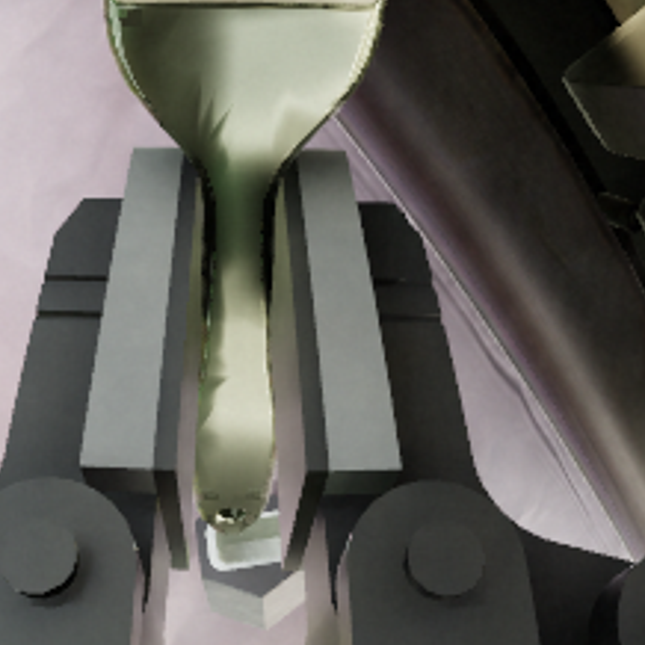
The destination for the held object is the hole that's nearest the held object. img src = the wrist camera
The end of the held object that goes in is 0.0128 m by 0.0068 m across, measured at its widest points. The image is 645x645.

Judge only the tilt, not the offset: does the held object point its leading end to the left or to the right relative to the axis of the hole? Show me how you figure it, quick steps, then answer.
Leading end at (230, 521)
50 mm back along its center line: (233, 377)
If it were straight, that would be at (204, 360)
The difference has a component of 26.5 px to the right
At about 7.21 px/mm, that's 26.5 / 7.21 = 3.7 mm
Its rear end leans asin(3.7 / 50) = 4° that way, so its leading end points to the left
Answer: Left
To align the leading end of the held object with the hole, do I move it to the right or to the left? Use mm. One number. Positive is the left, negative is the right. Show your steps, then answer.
Leading end at (230, 521), hole at (252, 539)
Gap along the axis ≈ 16.0 mm
Pushed straight in, it lands at (235, 553)
Its miss has a component of 18.7 px to the left
Scale that way ≈ 4.6 px/mm
Offset = 18.7 / 4.6 = 4.1 mm
Answer: -4.1
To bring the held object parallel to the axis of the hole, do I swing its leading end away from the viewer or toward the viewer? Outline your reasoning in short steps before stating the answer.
Leading end at (230, 521)
50 mm back along its center line: (233, 377)
If it were straight, that would be at (204, 360)
The difference has a component of 19.7 px toward the viewer
At about 5.58 px/mm, that's 19.7 / 5.58 = 3.5 mm
Its rear end leans asin(3.5 / 50) = 4° that way, so its leading end points away from the viewer
Answer: Toward
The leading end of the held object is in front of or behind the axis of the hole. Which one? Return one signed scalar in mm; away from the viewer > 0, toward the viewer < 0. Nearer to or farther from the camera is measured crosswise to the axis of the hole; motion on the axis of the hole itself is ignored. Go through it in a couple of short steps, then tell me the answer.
Leading end at (230, 521), hole at (252, 539)
Gap along the axis ≈ 16.0 mm
Pushed straight in, it lands at (235, 553)
Its miss has a component of 11.6 px toward the viewer
Scale that way ≈ 4.12 px/mm
Offset = 11.6 / 4.12 = 2.8 mm
Answer: -2.8
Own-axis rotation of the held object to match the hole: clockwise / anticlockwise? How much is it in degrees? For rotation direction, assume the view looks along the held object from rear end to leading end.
Anticlockwise, 7°
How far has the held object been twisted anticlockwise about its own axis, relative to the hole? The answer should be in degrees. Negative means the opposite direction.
-7
